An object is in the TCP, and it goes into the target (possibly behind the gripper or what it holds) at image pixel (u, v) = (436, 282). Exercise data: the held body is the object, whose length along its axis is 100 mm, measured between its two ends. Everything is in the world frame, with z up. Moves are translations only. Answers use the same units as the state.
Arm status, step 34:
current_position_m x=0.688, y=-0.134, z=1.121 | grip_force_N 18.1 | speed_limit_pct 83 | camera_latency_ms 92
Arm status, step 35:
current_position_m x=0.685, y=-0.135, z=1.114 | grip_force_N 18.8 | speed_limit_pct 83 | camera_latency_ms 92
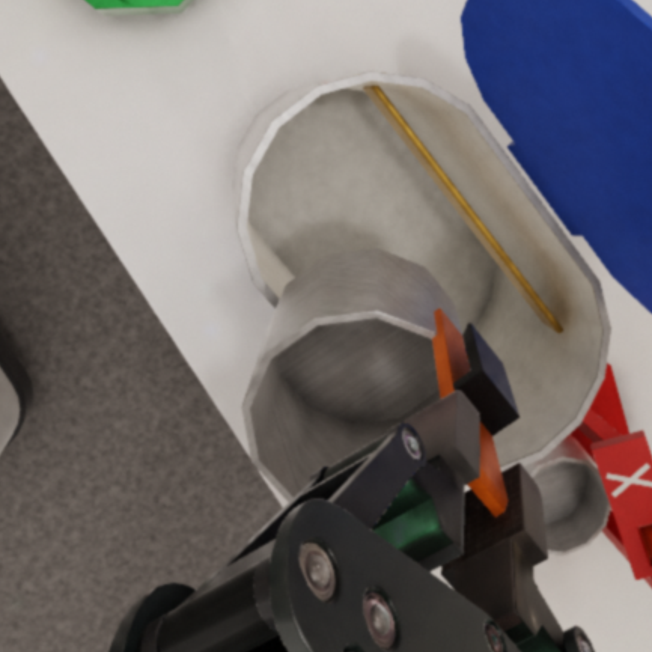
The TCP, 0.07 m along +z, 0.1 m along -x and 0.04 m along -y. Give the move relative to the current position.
x=-0.100, y=-0.040, z=0.070
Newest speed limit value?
83%
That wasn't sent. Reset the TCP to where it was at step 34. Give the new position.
x=0.688, y=-0.134, z=1.121
